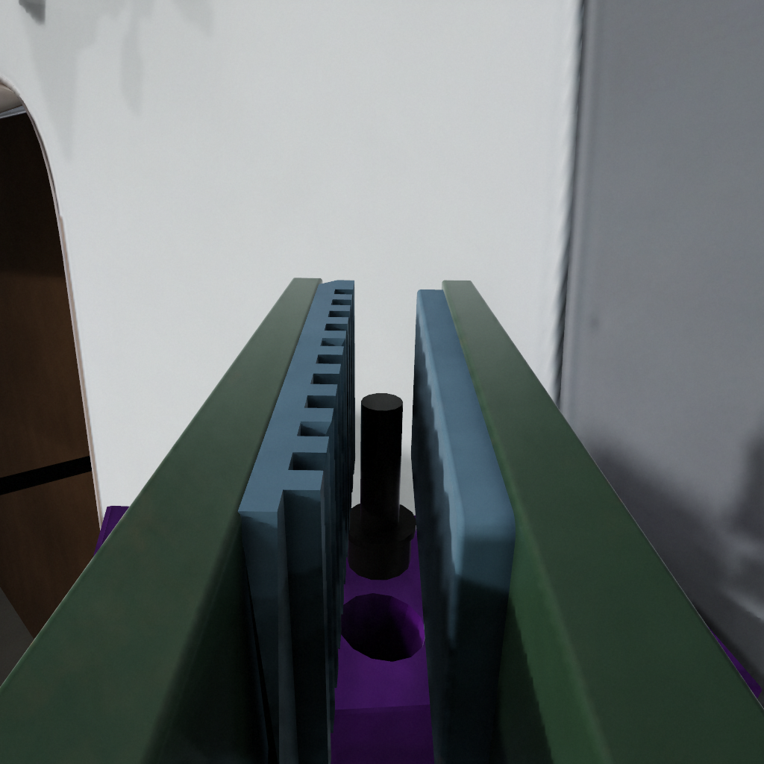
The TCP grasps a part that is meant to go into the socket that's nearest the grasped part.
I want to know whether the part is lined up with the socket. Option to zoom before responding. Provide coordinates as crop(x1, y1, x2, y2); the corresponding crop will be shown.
crop(130, 324, 570, 764)
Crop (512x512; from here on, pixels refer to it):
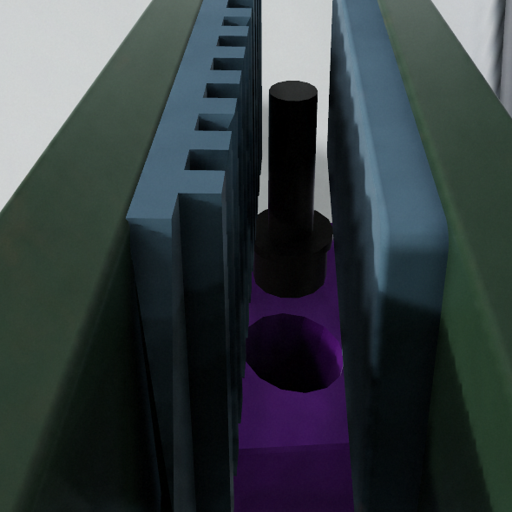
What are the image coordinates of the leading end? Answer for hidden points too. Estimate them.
[289, 273]
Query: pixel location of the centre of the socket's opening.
[293, 350]
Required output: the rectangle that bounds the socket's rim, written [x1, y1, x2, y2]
[242, 313, 344, 393]
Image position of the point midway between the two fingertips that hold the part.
[291, 60]
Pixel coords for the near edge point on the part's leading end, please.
[283, 298]
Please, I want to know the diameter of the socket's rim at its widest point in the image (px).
104 px
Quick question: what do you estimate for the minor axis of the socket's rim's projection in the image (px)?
75 px
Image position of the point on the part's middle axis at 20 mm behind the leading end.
[292, 116]
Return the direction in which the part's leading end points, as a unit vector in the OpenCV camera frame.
[-0.02, 0.92, 0.40]
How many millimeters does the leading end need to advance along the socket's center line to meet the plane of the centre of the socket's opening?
14 mm
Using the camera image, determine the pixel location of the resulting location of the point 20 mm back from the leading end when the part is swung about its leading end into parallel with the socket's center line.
[327, 120]
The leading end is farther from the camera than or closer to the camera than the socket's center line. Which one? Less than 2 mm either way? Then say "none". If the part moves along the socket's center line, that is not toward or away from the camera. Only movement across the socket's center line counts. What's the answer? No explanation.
closer
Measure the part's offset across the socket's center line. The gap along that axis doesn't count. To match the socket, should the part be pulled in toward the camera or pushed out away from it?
Pushed out
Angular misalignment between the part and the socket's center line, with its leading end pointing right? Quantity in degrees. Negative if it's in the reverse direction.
10
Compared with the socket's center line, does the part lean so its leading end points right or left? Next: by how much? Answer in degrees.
right, 10°
